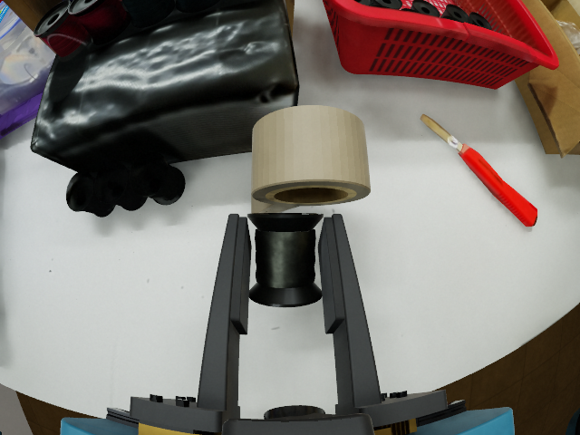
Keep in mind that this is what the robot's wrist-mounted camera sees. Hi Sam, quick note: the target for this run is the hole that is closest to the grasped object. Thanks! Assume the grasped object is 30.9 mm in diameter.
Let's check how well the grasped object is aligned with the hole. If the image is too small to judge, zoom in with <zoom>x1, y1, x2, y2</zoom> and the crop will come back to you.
<zoom>180, 150, 380, 350</zoom>
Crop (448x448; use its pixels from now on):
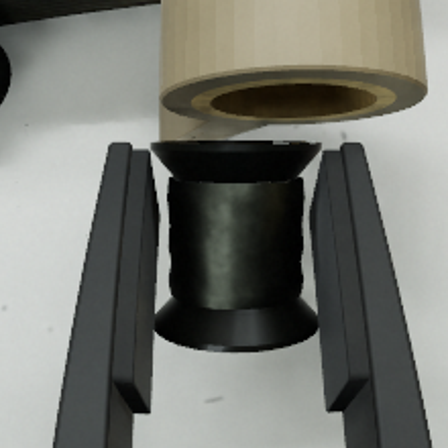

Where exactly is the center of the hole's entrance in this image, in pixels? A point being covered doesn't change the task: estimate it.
(293, 103)

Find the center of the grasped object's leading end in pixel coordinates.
(235, 141)

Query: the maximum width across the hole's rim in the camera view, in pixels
167 px

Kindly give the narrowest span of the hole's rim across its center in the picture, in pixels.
34 px

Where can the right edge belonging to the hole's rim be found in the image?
(376, 101)

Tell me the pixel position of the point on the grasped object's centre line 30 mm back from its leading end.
(236, 303)

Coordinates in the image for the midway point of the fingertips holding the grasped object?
(235, 184)

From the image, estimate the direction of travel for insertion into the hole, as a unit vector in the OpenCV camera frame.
[-0.02, -0.99, 0.12]

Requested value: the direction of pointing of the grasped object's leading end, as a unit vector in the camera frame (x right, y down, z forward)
[0.00, -1.00, -0.03]

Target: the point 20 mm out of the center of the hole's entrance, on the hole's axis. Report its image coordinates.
(296, 209)

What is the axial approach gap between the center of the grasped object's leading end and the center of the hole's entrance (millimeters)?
7.8 mm

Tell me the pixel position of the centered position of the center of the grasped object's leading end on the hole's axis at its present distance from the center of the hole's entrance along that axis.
(294, 143)

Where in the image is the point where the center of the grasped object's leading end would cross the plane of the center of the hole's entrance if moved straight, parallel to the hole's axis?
(235, 99)

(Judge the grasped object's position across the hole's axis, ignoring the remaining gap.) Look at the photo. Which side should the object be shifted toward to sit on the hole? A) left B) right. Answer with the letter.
B

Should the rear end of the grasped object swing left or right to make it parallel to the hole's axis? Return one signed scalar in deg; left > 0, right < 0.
-1

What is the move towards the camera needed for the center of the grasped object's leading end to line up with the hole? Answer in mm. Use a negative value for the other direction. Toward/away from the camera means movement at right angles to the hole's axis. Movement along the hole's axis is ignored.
-4.4

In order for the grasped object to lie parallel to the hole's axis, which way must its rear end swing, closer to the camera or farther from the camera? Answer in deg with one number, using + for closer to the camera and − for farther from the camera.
9

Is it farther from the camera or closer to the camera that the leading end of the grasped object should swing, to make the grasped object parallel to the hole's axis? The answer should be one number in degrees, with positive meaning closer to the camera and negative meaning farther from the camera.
-9

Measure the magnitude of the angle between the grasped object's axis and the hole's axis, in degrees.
9°
